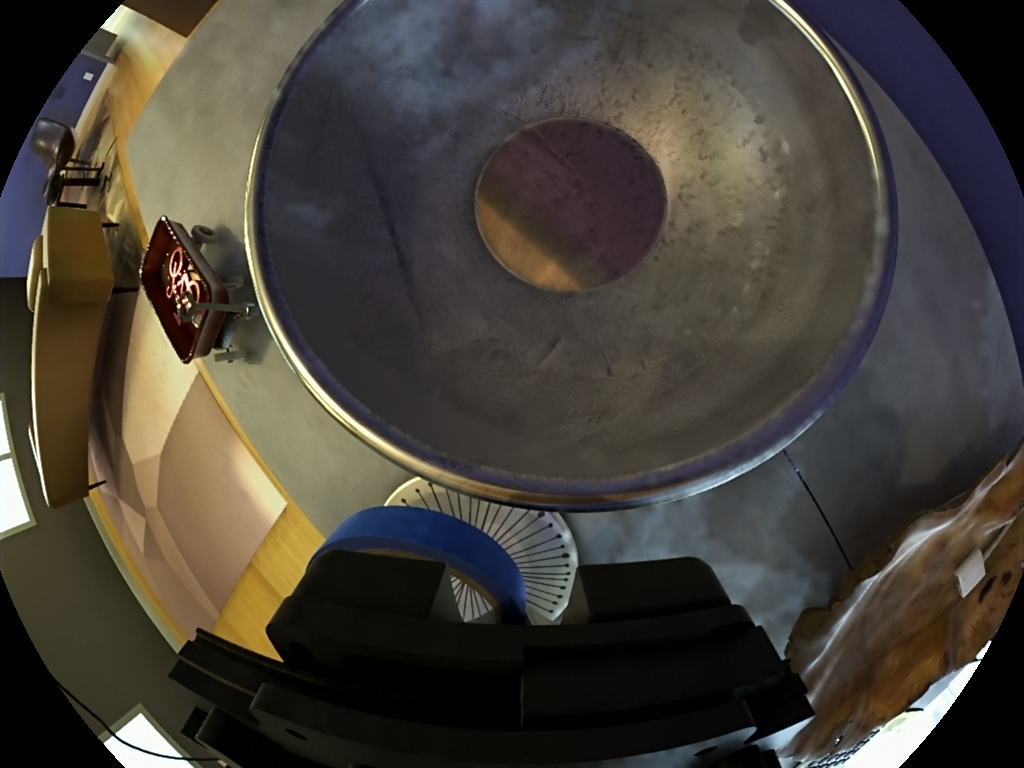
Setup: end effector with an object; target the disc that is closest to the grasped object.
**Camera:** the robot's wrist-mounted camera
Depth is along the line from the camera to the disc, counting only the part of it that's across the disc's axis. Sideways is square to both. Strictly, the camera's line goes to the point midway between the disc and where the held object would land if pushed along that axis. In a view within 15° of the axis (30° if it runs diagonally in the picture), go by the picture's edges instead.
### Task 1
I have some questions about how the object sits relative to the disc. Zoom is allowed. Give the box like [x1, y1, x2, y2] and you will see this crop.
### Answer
[290, 378, 680, 768]
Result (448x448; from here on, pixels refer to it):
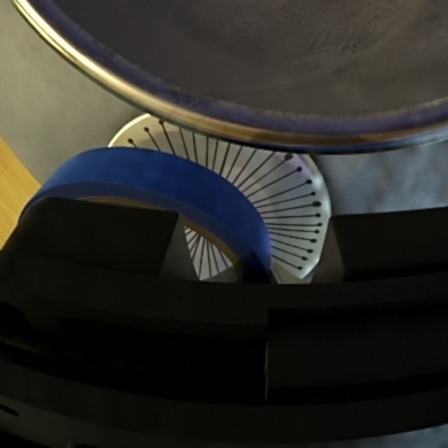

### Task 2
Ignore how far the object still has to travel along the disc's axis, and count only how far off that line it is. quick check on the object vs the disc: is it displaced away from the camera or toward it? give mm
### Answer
away from the camera, 9.6 mm

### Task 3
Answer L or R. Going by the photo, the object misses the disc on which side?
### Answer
L

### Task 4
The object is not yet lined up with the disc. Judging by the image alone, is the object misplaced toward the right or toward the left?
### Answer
Toward the left

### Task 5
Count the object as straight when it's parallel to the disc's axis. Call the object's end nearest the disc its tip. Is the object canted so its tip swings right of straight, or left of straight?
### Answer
Left
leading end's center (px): (149,250)
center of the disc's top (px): (205,217)
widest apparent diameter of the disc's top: 242 px
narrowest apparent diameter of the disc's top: 183 px
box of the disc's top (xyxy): [97, 106, 329, 300]
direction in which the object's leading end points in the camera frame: [0.02, -0.15, 0.99]
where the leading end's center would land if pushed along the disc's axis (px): (171,216)
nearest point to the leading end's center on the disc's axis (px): (187,252)
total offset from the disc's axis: 16.2 mm
